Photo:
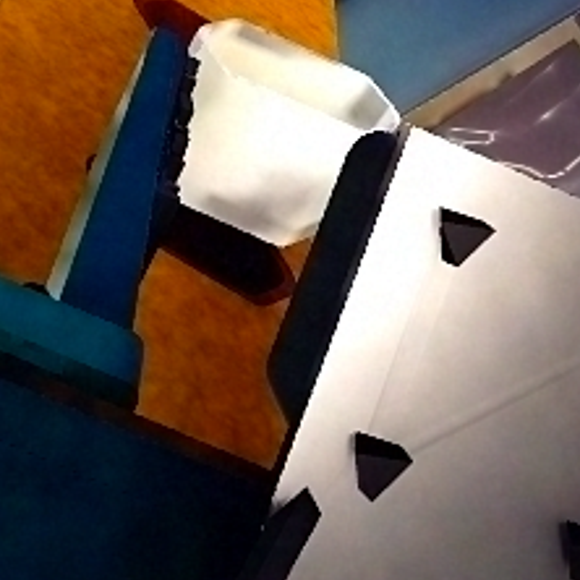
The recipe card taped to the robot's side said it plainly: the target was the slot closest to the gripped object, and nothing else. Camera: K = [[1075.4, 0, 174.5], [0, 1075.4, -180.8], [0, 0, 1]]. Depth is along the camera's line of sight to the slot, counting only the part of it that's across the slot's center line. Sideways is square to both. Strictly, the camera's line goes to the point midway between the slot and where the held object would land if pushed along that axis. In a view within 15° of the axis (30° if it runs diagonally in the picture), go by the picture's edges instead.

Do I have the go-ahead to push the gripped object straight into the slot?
Not yet. Tilt the gripped object's rear end 4° to the right and 13° further from the camera, pivoting on its leading end. Then push it straight in.
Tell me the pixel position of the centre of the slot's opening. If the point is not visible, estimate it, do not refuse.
x=193, y=224
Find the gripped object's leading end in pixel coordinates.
x=223, y=190
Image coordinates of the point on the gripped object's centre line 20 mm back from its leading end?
x=270, y=119
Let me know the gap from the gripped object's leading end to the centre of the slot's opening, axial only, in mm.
9.7
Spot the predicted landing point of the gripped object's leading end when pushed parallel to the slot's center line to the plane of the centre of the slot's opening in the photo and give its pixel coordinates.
x=193, y=226
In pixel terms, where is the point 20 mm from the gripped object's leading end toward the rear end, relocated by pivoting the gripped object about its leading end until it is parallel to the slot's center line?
x=288, y=112
